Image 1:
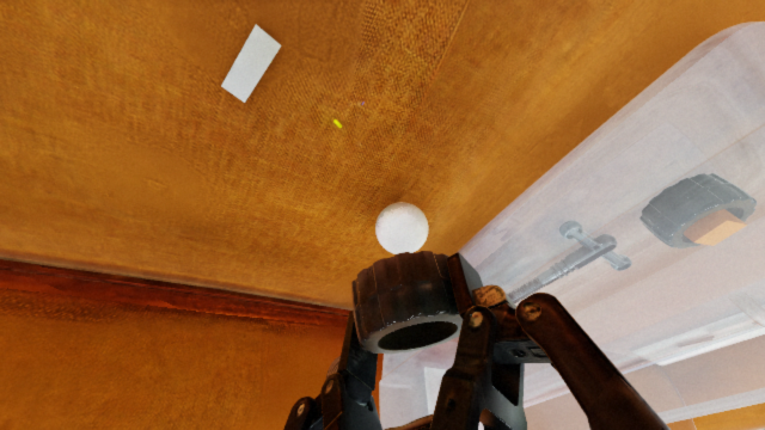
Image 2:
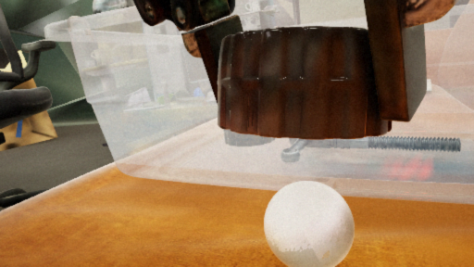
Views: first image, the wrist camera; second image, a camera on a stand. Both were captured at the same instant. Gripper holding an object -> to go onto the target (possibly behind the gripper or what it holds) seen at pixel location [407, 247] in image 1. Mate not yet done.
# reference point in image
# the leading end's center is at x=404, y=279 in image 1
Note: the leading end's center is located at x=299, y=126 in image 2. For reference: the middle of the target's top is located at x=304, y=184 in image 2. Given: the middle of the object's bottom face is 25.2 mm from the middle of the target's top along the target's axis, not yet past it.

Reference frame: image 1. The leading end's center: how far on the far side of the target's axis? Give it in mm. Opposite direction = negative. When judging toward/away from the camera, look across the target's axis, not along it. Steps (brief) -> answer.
Image 1: leading end at x=404, y=279, target at x=407, y=247
Image 2: leading end at x=299, y=126, target at x=304, y=184
Let g be the gap along the axis, d the offset away from image 1's camera, and s the offset to the right in image 1
s ≈ -6.5 mm
In image 1 it looks 17.1 mm out along the axis: 0.76 g + 0.64 d + 0.02 s = 17.1
In image 2 it looks 0.4 mm across the axis (right is positive): 0.87 d - 0.49 s = 0.4
Solving: g = 25.4 mm, d = -3.2 mm
Answer: -3.2
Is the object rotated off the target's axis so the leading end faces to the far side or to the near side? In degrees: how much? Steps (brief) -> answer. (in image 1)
Leading end at x=404, y=279
30 mm back along its center line: x=417, y=333
If it were straight, that would be at x=416, y=330
The difference has a component of 3.8 px to the far side
At about 0.9 px/mm, that's 3.8 / 0.9 = 4.2 mm
Its tail end leans asin(4.2 / 30) = 8° that way, so its leading end points to the near side
Answer: 8° to the near side
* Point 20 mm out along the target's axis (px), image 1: x=414, y=272
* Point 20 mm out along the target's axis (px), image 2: x=299, y=136
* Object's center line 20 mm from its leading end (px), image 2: x=302, y=71
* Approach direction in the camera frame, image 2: [0.13, 0.97, 0.19]
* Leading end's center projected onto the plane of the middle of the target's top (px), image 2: x=305, y=191
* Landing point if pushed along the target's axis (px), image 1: x=396, y=247
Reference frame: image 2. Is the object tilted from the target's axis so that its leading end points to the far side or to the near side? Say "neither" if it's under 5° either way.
neither
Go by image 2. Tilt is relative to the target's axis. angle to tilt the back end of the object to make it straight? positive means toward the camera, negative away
+4°
